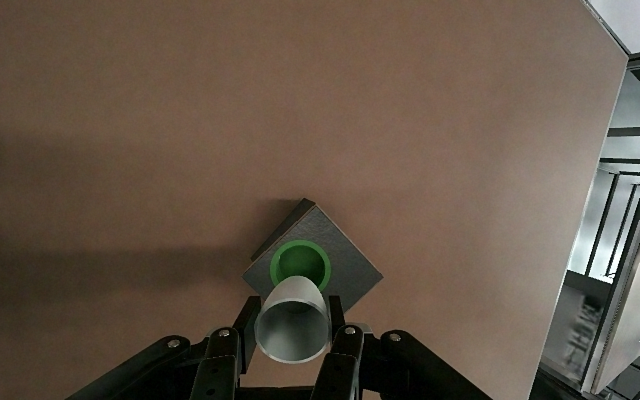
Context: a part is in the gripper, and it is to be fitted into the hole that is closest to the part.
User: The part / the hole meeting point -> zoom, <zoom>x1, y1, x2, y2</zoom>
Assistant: <zoom>200, 170, 350, 320</zoom>
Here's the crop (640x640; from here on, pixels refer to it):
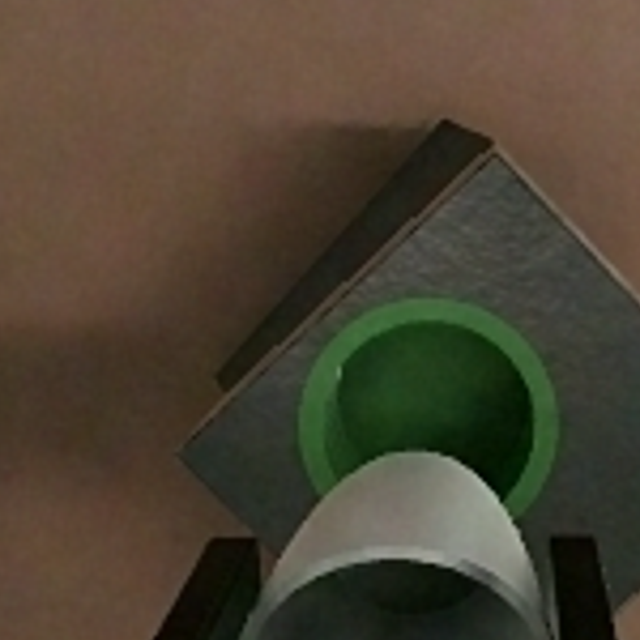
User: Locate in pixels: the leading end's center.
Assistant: (414, 523)
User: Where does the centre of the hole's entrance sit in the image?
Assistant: (428, 426)
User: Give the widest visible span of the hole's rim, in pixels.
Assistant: 213
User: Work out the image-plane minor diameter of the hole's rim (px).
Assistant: 209
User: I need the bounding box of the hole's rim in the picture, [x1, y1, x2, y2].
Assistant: [321, 320, 535, 531]
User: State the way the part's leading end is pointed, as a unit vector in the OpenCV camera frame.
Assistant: [-0.02, -0.24, 0.97]
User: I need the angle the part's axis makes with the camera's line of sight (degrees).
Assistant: 35
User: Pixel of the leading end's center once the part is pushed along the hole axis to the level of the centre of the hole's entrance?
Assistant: (427, 448)
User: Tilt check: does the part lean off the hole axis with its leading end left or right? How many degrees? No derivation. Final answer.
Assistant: 2° left
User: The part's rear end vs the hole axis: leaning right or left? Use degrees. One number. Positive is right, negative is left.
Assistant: +2
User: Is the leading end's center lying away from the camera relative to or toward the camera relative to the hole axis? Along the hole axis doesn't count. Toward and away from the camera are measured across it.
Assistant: Away
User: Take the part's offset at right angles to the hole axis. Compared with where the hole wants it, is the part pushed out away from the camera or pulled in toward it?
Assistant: Pushed out
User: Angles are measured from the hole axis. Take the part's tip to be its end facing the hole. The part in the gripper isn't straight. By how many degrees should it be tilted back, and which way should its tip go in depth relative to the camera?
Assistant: 12°, tip away from the camera
